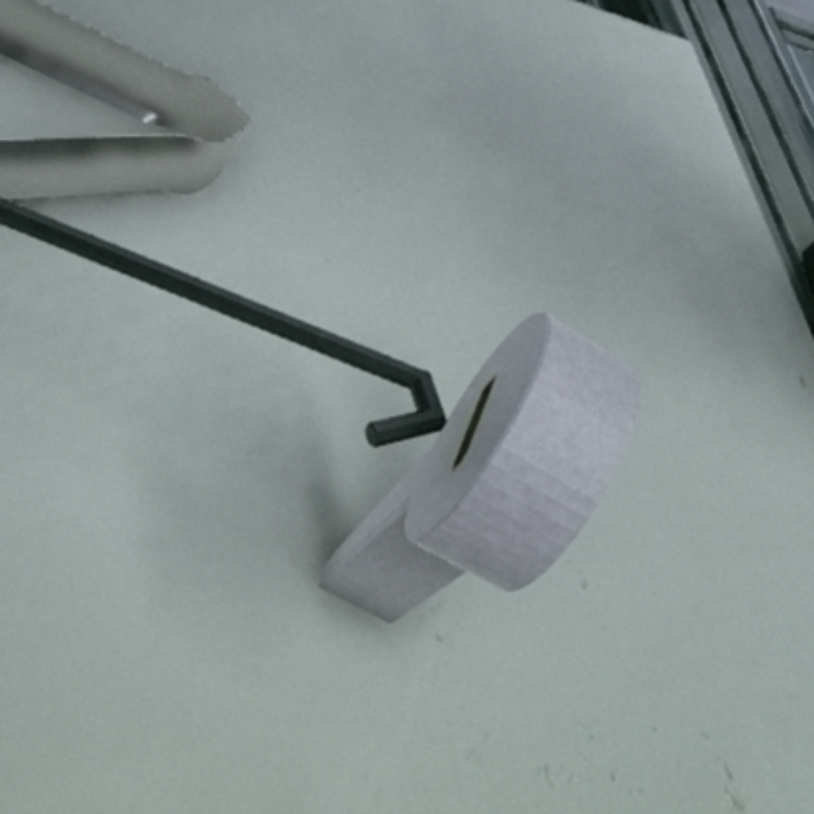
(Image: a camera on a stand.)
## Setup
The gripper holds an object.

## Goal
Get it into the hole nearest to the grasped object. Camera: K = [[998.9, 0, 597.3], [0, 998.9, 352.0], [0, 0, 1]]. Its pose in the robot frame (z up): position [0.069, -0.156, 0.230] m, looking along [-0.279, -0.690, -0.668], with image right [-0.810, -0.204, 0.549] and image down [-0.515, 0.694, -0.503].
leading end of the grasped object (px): (445, 423)
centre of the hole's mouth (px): (474, 422)
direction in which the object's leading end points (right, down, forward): [0.90, 0.39, 0.19]
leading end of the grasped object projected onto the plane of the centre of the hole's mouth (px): (465, 435)
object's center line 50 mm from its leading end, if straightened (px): (208, 285)
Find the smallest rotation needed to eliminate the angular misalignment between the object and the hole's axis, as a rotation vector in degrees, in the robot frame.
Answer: [0, -10, -3]
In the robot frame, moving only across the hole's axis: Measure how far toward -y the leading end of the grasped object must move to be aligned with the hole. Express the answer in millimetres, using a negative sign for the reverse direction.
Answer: 2
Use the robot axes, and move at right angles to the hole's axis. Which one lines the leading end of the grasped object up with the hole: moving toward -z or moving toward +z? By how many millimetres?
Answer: +z, 3 mm
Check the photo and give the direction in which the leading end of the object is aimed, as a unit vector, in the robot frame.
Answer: [-0.98, -0.05, 0.18]
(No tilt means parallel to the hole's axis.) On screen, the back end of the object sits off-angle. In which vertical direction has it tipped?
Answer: Down
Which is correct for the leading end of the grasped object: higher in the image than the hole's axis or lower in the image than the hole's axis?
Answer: lower
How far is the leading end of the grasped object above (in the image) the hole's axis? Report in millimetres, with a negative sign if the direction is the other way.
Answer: -3
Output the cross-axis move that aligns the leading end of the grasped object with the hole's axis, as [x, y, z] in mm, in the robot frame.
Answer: [0.0, -1.9, 2.5]
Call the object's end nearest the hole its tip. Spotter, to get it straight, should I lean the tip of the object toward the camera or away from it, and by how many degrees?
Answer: Away from the camera, 6°
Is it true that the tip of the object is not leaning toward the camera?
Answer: No
